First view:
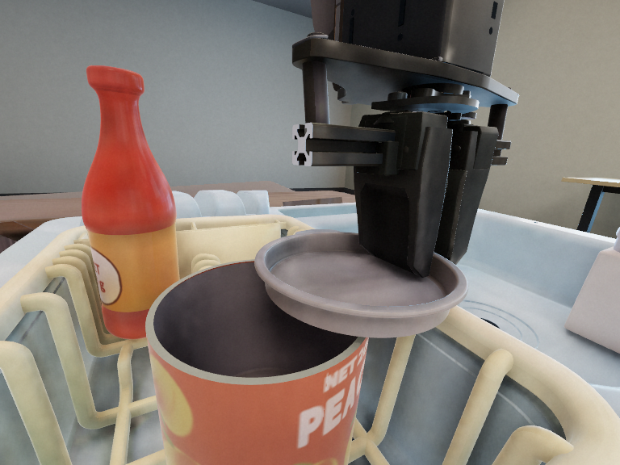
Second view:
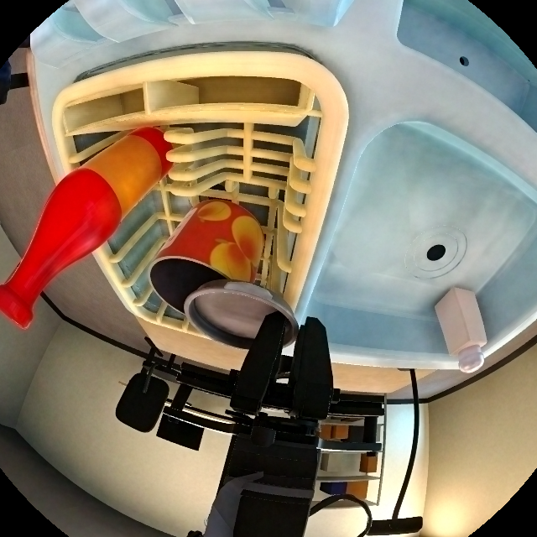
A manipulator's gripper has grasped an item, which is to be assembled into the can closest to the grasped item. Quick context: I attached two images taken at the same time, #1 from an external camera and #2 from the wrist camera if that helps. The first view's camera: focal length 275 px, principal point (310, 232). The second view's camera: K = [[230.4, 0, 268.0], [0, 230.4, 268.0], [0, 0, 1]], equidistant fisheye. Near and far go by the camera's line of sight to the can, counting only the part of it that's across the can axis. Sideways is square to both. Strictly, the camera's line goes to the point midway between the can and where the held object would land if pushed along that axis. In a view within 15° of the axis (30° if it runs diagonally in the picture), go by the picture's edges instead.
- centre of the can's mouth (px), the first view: (265, 299)
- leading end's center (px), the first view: (353, 282)
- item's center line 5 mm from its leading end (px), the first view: (354, 268)
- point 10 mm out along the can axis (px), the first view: (266, 269)
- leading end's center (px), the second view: (242, 313)
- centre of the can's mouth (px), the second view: (195, 295)
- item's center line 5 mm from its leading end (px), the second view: (240, 321)
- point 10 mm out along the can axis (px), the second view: (189, 309)
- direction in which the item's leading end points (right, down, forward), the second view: [0.16, -0.71, 0.69]
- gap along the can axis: 2.4 mm
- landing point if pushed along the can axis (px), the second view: (243, 310)
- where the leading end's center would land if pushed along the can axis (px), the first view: (352, 288)
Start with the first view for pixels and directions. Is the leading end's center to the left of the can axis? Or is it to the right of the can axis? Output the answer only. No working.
right
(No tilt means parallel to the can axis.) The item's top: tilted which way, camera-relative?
Away from the camera.
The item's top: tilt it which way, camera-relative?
Toward the camera.
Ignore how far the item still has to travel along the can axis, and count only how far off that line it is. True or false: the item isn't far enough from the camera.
False
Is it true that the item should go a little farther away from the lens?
No
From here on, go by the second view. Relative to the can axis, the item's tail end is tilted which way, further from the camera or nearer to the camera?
nearer
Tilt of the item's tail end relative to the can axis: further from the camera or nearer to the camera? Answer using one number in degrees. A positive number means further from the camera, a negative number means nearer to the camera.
-2
